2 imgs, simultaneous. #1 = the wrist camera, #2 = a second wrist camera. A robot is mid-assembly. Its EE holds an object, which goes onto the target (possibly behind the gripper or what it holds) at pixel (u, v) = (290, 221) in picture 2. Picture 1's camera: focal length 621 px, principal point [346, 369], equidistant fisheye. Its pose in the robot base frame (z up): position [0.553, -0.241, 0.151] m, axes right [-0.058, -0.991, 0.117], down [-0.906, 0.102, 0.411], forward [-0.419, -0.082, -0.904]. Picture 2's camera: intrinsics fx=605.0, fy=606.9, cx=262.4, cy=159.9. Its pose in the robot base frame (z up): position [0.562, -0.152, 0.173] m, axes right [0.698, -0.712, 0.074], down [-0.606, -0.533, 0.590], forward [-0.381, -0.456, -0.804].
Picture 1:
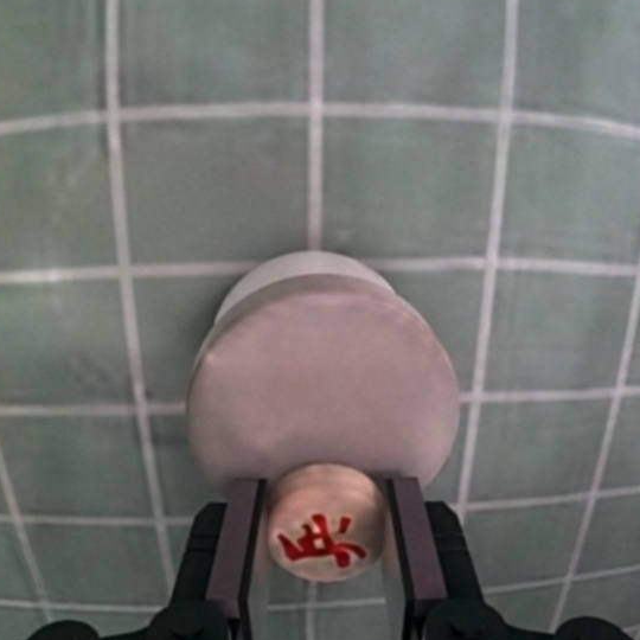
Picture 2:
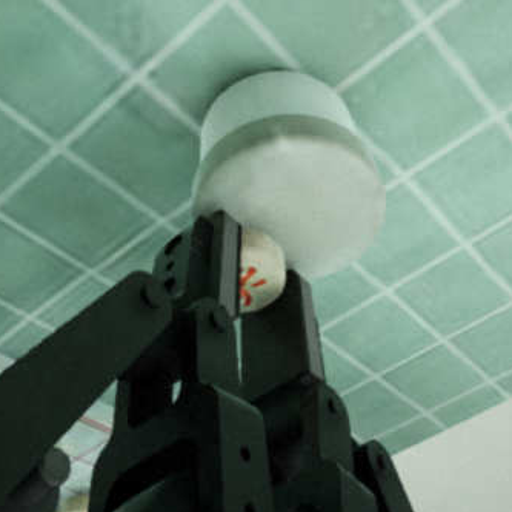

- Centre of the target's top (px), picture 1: [325, 427]
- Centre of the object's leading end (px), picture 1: [326, 509]
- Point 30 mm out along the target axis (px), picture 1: [342, 521]
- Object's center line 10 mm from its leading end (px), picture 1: [326, 540]
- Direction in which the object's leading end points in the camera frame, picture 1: [-0.03, -0.42, 0.91]
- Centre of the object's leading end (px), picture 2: [241, 259]
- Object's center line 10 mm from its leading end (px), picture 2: [240, 283]
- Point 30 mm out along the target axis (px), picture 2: [303, 303]
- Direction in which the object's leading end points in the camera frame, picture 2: [-0.01, -0.54, 0.84]
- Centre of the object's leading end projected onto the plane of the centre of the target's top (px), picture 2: [241, 254]
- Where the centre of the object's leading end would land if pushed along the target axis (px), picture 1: [325, 505]
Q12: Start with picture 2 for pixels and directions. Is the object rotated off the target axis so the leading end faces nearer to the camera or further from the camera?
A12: Further
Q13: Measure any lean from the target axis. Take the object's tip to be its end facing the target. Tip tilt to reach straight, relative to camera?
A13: 3.6° toward the camera.
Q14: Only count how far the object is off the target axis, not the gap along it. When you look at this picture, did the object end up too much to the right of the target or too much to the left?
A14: left
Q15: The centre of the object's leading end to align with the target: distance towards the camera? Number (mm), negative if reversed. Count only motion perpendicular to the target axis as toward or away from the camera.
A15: 11
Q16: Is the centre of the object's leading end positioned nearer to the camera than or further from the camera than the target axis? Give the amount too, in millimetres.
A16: 11 mm further
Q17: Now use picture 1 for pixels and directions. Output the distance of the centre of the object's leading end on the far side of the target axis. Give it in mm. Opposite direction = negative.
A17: 19
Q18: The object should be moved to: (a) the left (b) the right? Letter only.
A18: b
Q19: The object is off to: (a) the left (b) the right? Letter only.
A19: a
